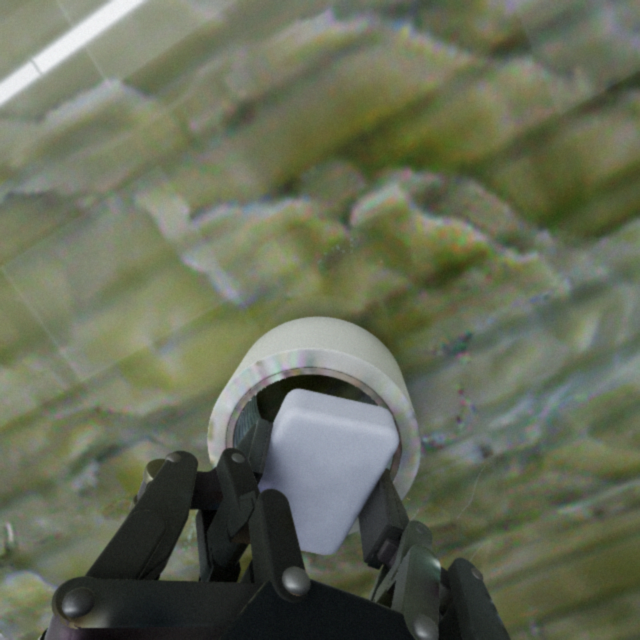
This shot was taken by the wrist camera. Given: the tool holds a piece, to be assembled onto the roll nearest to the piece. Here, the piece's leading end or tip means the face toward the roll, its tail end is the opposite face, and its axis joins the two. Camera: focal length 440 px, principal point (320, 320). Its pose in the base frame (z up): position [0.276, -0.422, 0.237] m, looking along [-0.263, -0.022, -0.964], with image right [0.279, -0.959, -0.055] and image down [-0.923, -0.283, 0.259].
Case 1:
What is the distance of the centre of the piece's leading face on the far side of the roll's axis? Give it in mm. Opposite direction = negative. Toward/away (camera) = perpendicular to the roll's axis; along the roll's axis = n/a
0
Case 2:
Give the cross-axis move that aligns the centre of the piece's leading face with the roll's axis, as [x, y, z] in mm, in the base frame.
[0.2, 0.8, 0.0]
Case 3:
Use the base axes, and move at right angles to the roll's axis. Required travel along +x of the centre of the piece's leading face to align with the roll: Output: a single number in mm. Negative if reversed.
0
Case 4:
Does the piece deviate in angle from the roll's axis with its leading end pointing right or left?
Left
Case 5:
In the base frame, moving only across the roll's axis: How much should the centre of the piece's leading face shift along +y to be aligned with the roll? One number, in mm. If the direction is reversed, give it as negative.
1
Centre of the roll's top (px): (312, 450)
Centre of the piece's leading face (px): (313, 456)
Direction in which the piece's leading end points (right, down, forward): [0.00, -0.27, 0.96]
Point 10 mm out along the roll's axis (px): (311, 462)
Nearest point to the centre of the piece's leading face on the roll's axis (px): (312, 455)
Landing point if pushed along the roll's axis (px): (314, 451)
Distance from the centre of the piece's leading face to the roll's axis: 1 mm
